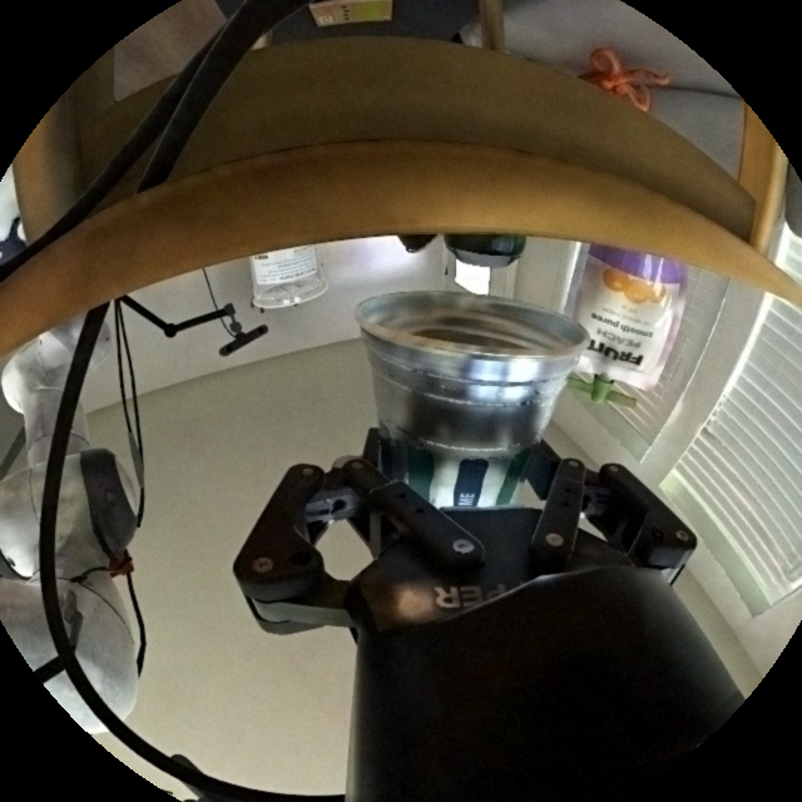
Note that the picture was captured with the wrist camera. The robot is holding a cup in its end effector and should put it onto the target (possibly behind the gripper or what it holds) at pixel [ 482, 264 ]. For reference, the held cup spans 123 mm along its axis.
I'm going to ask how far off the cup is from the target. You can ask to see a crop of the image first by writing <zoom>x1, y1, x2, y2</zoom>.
<zoom>320, 140, 690, 510</zoom>
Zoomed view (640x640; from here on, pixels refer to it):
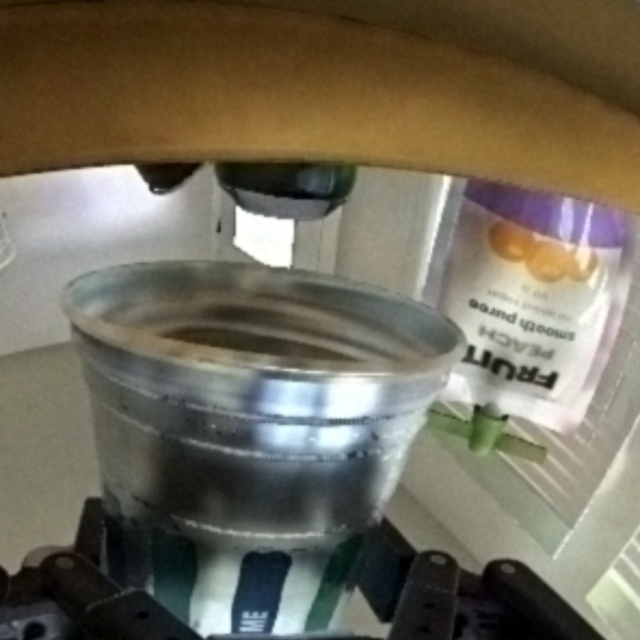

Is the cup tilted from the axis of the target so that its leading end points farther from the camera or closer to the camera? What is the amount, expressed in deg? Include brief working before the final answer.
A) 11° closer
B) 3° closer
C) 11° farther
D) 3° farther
Leading end at (265, 293)
50 mm back along its center line: (243, 476)
If it were straight, that would be at (247, 455)
The difference has a component of 23.1 px closer to the camera
At about 2.36 px/mm, that's 23.1 / 2.36 = 9.8 mm
Its rear end leans asin(9.8 / 50) = 11° that way, so its leading end points farther from the camera
Answer: C

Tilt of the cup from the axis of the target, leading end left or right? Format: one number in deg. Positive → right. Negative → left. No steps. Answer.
0

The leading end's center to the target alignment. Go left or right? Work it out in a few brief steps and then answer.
Leading end at (265, 293), target at (281, 215)
Gap along the axis ≈ 19.3 mm
Pushed straight on, it lands at (272, 214)
Its miss has a component of 8.8 px left
Scale that way ≈ 4.53 px/mm
Offset = 8.8 / 4.53 = 1.9 mm
Answer: Right

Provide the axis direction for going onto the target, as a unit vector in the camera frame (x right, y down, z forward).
[-0.03, -0.77, -0.64]

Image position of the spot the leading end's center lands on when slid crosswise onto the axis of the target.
(274, 293)
